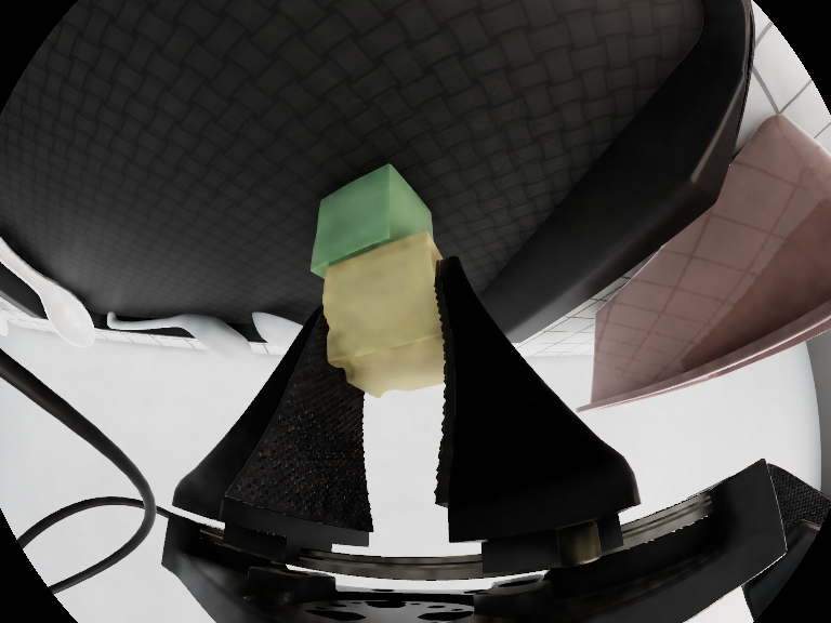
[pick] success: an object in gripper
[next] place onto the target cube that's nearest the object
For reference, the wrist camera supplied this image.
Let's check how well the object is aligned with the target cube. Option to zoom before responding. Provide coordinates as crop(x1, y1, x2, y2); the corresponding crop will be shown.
crop(240, 170, 550, 480)
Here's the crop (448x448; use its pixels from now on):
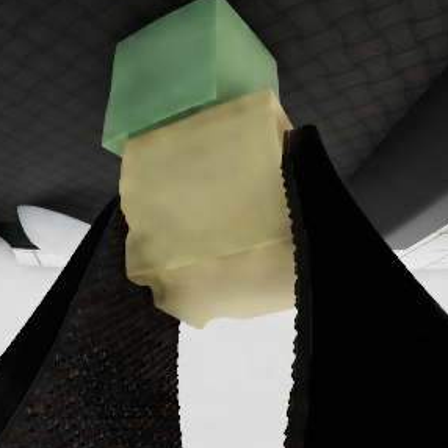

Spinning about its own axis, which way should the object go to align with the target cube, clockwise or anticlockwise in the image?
It should go anticlockwise.

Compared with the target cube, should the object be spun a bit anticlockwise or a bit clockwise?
anticlockwise

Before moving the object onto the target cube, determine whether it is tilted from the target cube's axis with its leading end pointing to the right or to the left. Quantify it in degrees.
1° left

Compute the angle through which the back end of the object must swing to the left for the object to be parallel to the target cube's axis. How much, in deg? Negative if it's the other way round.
+1

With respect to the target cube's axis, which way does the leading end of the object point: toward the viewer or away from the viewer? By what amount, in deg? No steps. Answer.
10° away

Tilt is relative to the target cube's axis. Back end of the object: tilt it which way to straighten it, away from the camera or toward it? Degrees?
Away from the camera, 10°

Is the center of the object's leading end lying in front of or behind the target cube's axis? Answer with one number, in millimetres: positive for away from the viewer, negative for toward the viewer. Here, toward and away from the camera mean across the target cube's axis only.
-7

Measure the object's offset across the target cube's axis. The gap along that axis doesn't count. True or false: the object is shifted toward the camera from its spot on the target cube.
True

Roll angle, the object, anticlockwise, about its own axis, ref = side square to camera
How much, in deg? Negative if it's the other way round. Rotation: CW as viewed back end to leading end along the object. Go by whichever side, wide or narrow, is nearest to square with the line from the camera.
+22

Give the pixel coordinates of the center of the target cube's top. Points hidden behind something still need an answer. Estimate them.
(195, 154)

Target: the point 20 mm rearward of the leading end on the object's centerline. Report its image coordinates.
(231, 229)

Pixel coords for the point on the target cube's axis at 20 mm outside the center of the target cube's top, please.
(195, 230)

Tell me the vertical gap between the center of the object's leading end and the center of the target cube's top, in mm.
4

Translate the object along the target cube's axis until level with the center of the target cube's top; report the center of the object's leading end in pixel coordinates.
(225, 140)

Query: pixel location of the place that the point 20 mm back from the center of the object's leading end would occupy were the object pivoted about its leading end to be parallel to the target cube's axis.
(228, 236)
